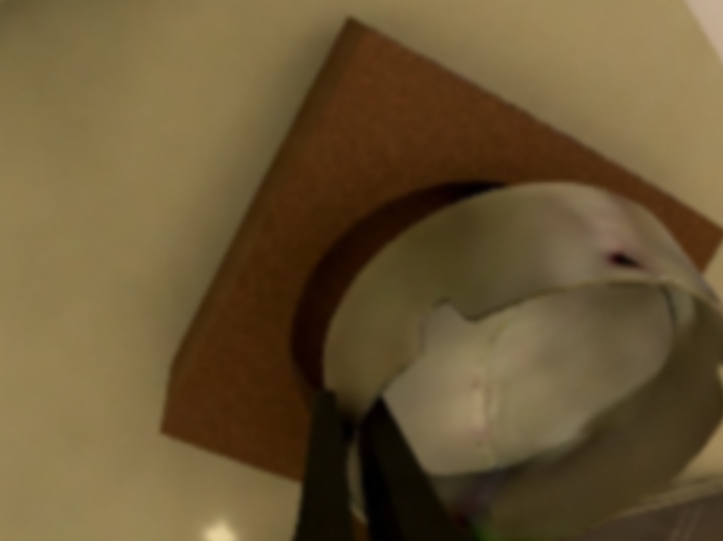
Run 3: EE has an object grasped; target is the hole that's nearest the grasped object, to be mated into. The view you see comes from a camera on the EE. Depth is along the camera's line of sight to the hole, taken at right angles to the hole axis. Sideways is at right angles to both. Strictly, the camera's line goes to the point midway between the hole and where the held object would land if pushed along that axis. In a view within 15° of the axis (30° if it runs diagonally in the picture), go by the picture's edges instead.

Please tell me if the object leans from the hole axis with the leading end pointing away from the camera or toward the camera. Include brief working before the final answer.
Leading end at (510, 338)
30 mm back along its center line: (553, 442)
If it were straight, that would be at (559, 415)
The difference has a component of 24.1 px away from the camera
At about 3.81 px/mm, that's 24.1 / 3.81 = 6.3 mm
Its back end leans asin(6.3 / 30) = 12° that way, so its leading end points toward the camera
Answer: Toward
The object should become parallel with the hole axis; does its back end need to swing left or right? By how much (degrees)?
Right, 7 degrees
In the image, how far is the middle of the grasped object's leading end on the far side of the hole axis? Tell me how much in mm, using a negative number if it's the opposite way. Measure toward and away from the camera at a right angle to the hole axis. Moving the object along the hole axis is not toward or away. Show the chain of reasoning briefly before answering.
Leading end at (510, 338), hole at (457, 340)
Gap along the axis ≈ 21.3 mm
Pushed straight in, it lands at (482, 295)
Its miss has a component of 25.7 px toward the camera
Scale that way ≈ 3.43 px/mm
Offset = 25.7 / 3.43 = 7.5 mm
Answer: -7.5
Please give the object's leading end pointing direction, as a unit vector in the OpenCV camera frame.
[-0.15, -0.49, 0.86]
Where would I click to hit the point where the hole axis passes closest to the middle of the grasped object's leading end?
(481, 385)
